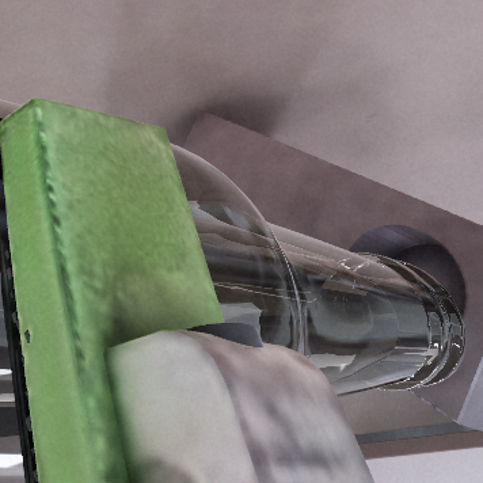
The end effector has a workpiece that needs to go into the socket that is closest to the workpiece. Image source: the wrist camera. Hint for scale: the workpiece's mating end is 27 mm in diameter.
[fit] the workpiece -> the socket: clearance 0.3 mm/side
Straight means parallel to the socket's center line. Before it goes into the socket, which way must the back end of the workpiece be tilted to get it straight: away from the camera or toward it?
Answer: The back end must be tilted 3° away from the camera.
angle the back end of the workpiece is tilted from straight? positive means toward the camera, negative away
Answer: +3°
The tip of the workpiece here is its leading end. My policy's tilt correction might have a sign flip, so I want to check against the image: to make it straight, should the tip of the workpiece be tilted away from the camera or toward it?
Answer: The tip should be tilted toward the camera.
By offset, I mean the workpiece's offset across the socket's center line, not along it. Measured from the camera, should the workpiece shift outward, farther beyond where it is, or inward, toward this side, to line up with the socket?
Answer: Outward
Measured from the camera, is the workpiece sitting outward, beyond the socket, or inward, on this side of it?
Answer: Inward
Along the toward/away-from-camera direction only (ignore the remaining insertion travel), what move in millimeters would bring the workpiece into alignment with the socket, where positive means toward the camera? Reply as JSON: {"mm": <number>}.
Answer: {"mm": -5}
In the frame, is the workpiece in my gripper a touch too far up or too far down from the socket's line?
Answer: down
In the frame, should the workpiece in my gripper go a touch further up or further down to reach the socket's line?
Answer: up
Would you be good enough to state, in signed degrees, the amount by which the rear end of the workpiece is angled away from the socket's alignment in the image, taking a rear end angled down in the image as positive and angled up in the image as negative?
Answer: +8°
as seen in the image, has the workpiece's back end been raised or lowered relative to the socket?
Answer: it's been lowered.
